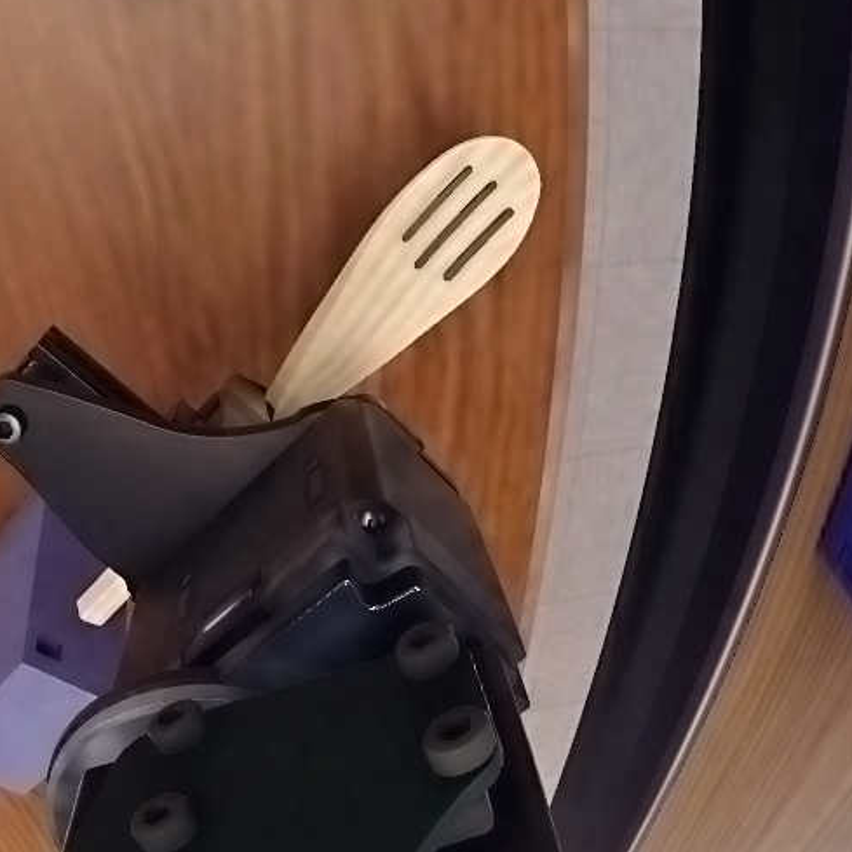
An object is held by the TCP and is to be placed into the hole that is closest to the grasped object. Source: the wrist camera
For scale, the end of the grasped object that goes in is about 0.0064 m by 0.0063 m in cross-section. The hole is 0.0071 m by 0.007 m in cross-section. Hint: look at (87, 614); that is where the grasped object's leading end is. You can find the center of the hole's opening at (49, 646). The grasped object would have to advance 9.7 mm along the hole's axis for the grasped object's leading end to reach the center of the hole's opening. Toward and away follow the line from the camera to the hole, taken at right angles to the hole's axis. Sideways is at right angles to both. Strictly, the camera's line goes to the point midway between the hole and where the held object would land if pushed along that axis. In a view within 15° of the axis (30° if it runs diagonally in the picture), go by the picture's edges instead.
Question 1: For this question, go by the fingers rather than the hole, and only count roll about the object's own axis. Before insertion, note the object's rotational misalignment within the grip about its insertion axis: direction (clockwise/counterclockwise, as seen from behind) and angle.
Counterclockwise, 22°

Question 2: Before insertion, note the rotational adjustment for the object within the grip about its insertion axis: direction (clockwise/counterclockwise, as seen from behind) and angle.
Clockwise, 22°

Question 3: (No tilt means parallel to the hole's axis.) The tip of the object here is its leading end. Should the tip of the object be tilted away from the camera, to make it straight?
Yes

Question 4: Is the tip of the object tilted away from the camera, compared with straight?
No

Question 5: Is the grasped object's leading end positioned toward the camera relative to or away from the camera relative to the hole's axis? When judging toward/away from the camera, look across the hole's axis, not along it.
Away

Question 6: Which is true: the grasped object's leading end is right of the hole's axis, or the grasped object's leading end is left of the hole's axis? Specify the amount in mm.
1.3 mm right

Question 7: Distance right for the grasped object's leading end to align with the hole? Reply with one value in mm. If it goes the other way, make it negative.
-1.3

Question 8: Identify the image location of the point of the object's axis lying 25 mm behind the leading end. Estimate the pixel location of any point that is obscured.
(151, 548)

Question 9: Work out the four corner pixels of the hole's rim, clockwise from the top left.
(38, 629), (62, 641), (60, 662), (35, 651)

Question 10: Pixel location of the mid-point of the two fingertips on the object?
(249, 441)

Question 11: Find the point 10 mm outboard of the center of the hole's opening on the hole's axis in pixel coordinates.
(71, 623)

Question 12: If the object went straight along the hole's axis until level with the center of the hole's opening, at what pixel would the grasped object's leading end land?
(66, 636)

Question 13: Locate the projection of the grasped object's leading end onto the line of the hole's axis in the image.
(70, 624)

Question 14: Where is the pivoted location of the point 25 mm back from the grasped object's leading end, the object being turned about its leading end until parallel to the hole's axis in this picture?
(147, 552)
